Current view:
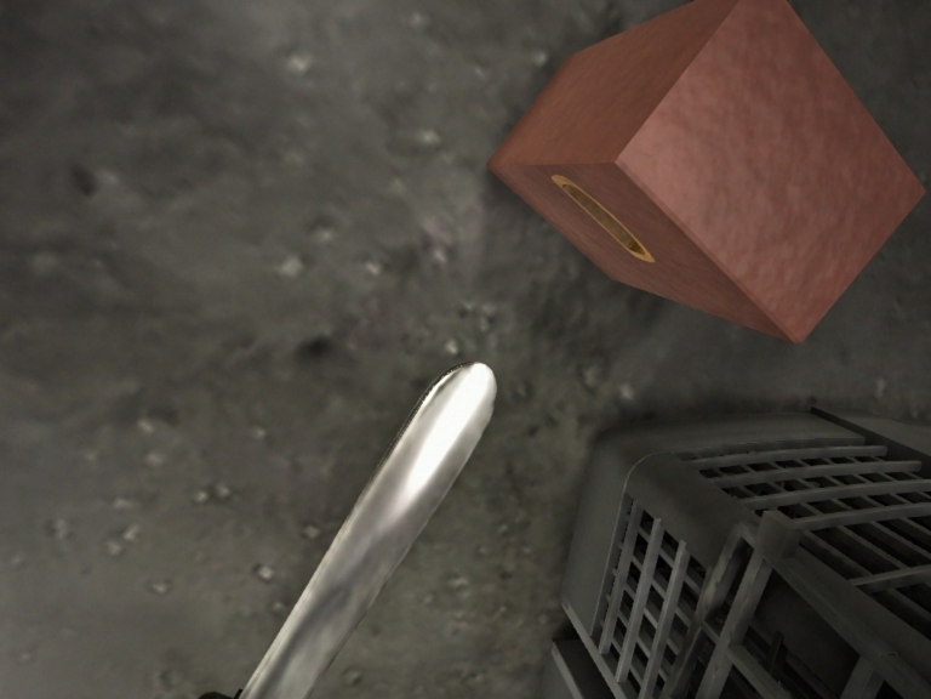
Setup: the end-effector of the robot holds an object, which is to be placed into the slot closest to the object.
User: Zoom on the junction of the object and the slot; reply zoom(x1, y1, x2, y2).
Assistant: zoom(180, 179, 700, 699)
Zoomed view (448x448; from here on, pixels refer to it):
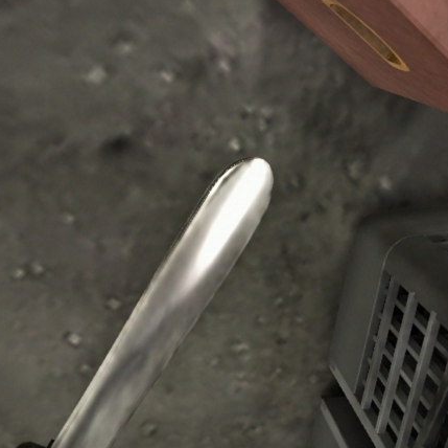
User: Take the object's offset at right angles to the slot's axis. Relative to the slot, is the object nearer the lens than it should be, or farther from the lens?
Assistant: Farther
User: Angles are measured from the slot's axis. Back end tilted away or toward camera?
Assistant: toward
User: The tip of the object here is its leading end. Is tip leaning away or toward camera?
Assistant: away
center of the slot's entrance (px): (368, 35)
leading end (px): (263, 160)
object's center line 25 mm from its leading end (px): (189, 275)
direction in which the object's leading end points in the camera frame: [0.54, -0.83, 0.13]
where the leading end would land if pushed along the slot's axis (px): (362, 33)
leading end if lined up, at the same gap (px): (267, 164)
